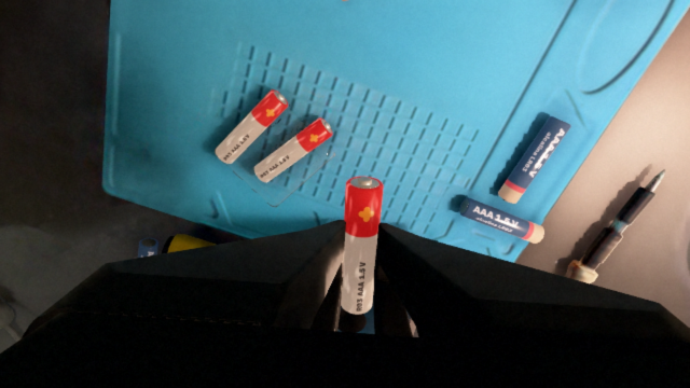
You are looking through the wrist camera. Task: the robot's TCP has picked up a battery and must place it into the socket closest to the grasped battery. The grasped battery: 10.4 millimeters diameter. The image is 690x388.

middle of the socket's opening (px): (350, 320)
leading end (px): (356, 304)
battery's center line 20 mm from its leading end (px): (359, 252)
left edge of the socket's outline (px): (333, 318)
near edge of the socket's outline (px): (349, 333)
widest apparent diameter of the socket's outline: 33 px
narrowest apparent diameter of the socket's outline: 25 px
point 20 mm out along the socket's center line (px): (352, 274)
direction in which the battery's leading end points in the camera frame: [-0.04, 0.91, 0.41]
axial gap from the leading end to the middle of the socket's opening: 12 mm
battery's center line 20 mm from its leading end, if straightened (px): (359, 252)
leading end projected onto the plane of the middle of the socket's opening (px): (354, 330)
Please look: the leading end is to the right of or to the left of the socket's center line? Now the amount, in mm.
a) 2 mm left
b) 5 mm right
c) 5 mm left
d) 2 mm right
d
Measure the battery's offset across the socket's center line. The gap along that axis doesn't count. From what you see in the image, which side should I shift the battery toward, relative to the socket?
The left
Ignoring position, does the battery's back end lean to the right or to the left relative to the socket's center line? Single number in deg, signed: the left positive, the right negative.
0
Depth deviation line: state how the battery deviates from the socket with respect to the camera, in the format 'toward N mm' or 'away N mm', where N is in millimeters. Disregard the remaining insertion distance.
toward 5 mm
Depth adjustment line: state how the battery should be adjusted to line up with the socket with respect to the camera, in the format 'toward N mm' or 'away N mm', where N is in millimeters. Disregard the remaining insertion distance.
away 5 mm
